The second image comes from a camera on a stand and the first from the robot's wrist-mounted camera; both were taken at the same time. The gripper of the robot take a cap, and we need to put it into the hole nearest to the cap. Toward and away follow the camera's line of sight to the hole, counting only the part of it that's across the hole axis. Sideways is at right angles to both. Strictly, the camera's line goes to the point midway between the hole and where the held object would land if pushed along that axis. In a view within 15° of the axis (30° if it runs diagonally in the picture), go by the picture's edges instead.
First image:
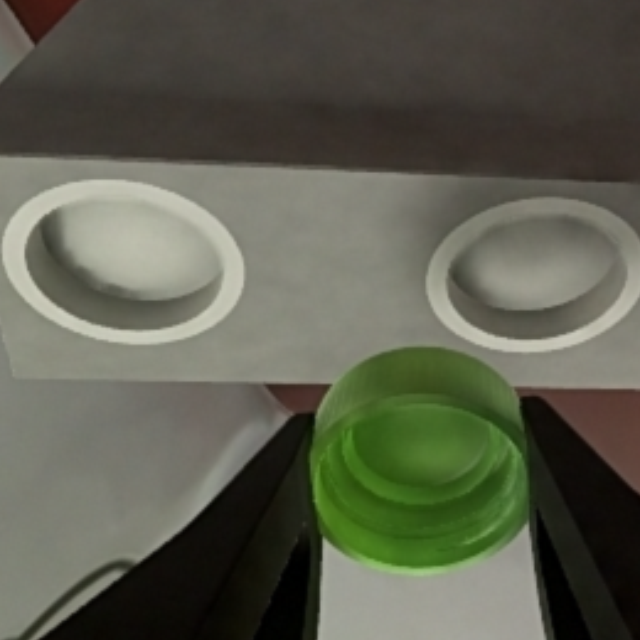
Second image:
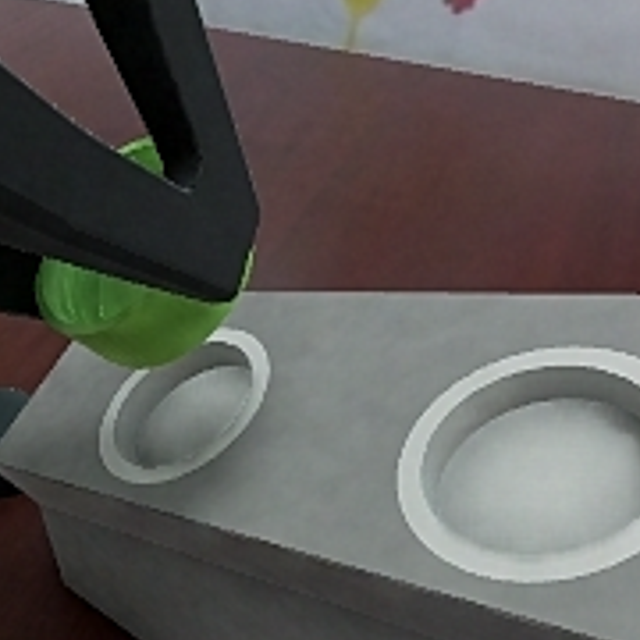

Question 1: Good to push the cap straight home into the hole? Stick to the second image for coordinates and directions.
No. Swing the cap's rear end 12 degrees right and 9 degrees farther from the camera, pivoting on its leading end. Move the cap 11.7 mm left and 18.2 mm farther from the camera. Then guide it straight in.

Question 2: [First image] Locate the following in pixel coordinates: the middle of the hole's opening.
[537, 280]

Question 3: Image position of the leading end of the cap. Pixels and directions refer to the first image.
[421, 426]

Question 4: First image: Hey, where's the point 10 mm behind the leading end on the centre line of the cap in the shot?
[422, 475]

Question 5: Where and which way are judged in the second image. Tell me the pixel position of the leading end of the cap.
[173, 282]

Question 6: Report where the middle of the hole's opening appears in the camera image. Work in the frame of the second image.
[180, 401]

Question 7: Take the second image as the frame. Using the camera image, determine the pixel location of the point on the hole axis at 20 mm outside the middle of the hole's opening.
[116, 329]

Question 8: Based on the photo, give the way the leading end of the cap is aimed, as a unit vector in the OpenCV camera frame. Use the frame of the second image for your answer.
[0.54, 0.30, 0.78]

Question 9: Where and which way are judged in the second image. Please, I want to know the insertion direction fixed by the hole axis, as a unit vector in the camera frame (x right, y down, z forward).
[0.47, 0.54, 0.70]

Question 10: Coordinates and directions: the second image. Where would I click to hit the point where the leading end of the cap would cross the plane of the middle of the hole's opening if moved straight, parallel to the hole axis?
[266, 407]

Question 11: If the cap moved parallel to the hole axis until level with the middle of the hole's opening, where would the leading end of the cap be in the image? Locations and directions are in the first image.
[415, 282]

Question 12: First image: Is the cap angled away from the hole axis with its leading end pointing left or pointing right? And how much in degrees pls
Left, 1 degree
